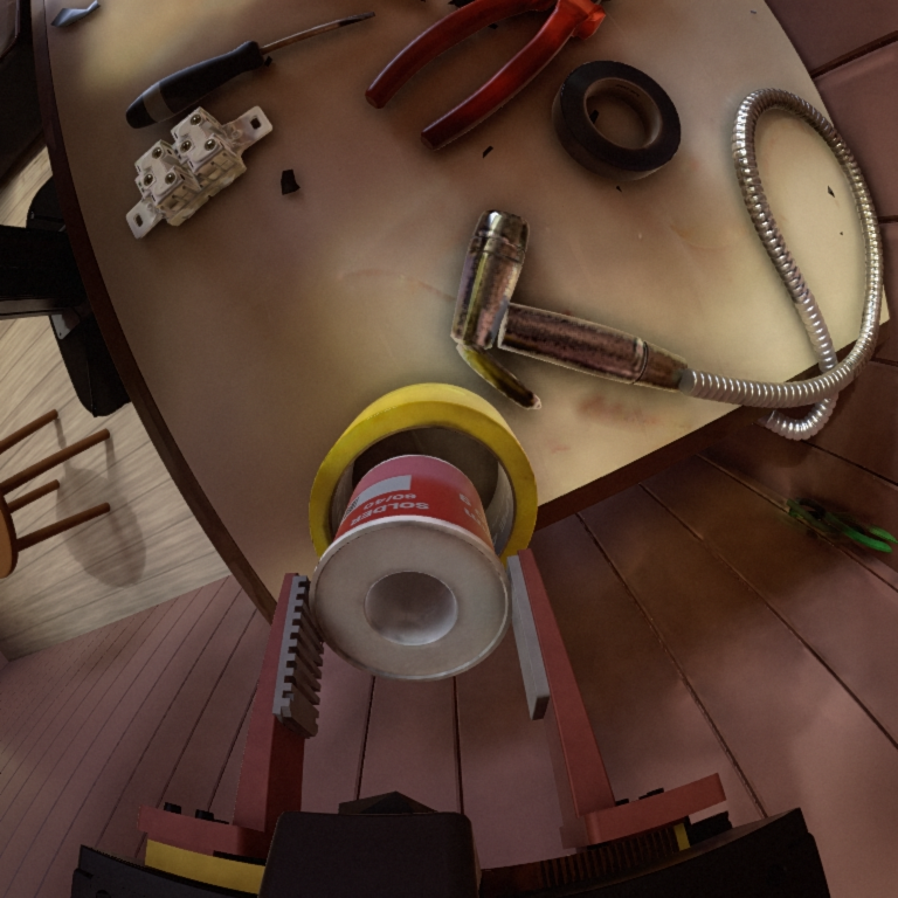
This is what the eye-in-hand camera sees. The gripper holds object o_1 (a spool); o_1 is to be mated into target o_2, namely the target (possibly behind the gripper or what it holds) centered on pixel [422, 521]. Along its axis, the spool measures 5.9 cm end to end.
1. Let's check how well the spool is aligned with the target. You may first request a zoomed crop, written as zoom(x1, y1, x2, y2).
zoom(300, 300, 710, 710)
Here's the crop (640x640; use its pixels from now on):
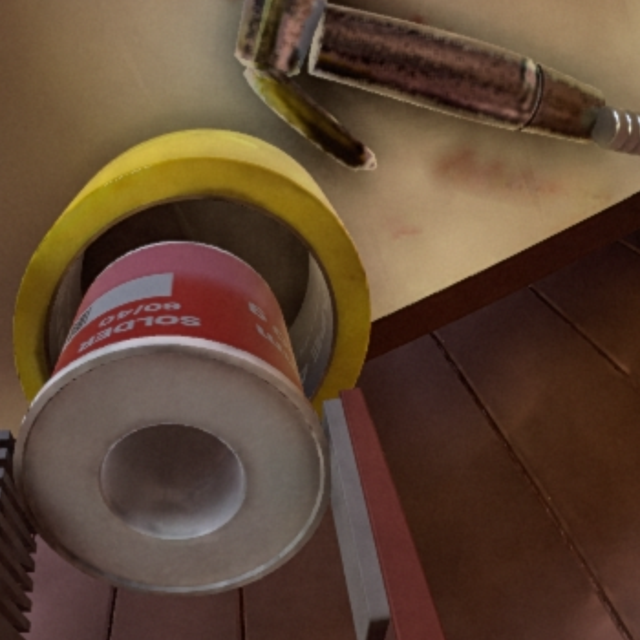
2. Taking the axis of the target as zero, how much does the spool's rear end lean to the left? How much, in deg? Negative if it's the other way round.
-1.2
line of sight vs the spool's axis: 25.7 degrees
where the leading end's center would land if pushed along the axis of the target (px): (182, 317)
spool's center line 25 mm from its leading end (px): (177, 391)
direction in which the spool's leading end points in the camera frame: [-0.04, -0.29, 0.96]
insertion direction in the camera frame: [-0.02, -0.29, 0.96]
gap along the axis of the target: 14.2 mm
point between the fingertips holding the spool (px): (171, 447)
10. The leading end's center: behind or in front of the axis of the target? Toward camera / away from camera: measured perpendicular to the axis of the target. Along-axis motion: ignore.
in front
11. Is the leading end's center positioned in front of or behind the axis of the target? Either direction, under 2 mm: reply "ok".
in front
